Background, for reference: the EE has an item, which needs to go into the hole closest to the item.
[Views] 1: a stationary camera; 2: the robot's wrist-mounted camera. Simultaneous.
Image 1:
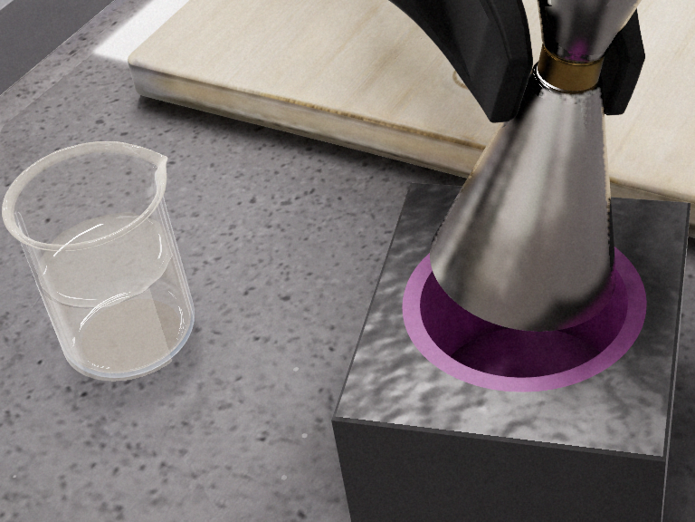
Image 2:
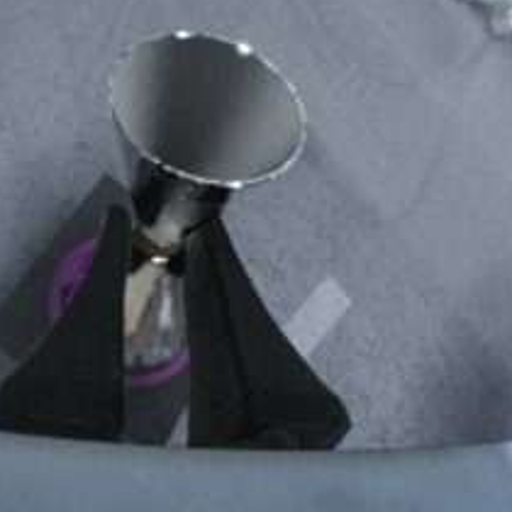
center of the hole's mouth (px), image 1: [522, 300]
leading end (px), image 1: [522, 263]
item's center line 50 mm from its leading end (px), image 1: [560, 102]
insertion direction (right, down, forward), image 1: [0.12, 0.73, 0.68]
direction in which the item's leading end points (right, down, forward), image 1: [-0.08, 0.72, 0.69]
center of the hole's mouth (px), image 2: [128, 307]
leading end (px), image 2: [128, 314]
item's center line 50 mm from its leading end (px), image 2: [153, 249]
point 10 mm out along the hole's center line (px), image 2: [137, 299]
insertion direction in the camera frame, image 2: [-0.38, 0.44, 0.81]
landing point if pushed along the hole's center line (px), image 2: [122, 320]
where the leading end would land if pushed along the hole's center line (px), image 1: [523, 283]
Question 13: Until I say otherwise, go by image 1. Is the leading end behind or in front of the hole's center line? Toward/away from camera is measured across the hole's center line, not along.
behind
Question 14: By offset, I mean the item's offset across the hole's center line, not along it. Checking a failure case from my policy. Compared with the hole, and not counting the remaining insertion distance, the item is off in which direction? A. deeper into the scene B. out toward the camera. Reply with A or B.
A
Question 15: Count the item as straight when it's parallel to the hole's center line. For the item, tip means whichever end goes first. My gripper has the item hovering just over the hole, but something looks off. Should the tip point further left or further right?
Further right.
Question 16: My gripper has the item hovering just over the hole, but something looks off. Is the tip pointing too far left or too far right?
Too far left.
